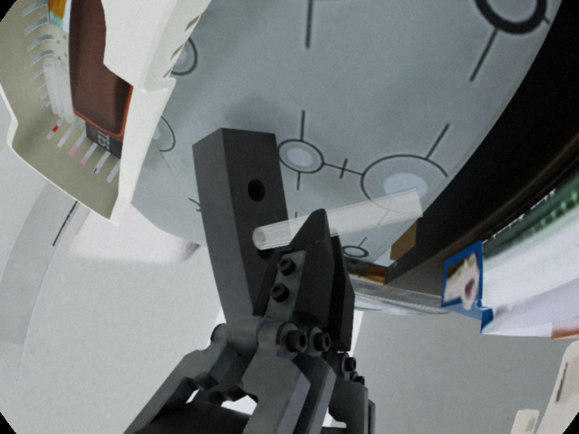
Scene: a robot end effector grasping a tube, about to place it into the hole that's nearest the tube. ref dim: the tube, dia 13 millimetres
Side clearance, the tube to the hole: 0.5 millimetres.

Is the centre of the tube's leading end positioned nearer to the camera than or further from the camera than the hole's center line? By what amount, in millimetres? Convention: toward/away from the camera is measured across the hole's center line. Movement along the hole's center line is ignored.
7.0 mm nearer
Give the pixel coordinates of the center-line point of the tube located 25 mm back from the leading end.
(296, 230)
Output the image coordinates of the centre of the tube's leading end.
(260, 238)
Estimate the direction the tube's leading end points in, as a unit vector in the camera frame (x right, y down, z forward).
[-0.82, 0.22, 0.53]
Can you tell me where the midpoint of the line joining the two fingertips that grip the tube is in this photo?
(322, 219)
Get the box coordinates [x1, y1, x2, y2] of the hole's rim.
[258, 237, 274, 260]
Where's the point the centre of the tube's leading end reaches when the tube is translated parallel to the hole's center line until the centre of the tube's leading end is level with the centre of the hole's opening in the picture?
(258, 238)
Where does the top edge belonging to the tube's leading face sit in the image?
(259, 227)
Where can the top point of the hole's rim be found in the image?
(266, 237)
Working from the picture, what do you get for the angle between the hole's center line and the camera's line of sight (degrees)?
44
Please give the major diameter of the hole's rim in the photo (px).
23
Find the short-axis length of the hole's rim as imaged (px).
16
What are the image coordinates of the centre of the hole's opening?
(266, 249)
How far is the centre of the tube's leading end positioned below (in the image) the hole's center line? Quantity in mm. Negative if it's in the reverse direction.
-6.3
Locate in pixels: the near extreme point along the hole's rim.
(258, 249)
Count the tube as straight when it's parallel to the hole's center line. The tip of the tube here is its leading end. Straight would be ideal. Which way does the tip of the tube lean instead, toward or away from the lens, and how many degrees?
Toward the lens, 6°
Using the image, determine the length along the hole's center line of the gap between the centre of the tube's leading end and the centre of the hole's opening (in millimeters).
1.8
